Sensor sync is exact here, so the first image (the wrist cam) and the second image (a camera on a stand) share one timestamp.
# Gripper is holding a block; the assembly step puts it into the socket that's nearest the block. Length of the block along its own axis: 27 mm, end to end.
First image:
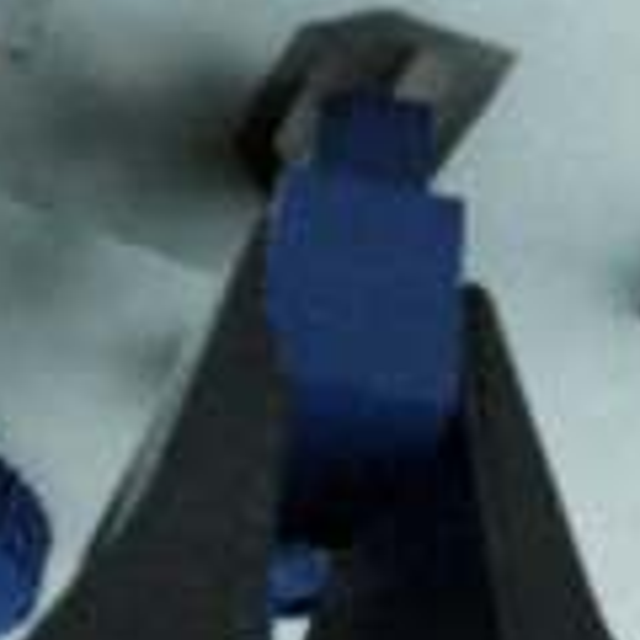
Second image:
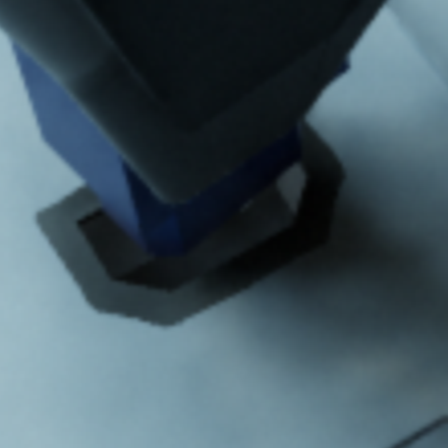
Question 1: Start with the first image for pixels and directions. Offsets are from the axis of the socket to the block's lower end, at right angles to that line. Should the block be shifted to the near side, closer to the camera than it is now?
Yes
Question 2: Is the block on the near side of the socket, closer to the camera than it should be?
No
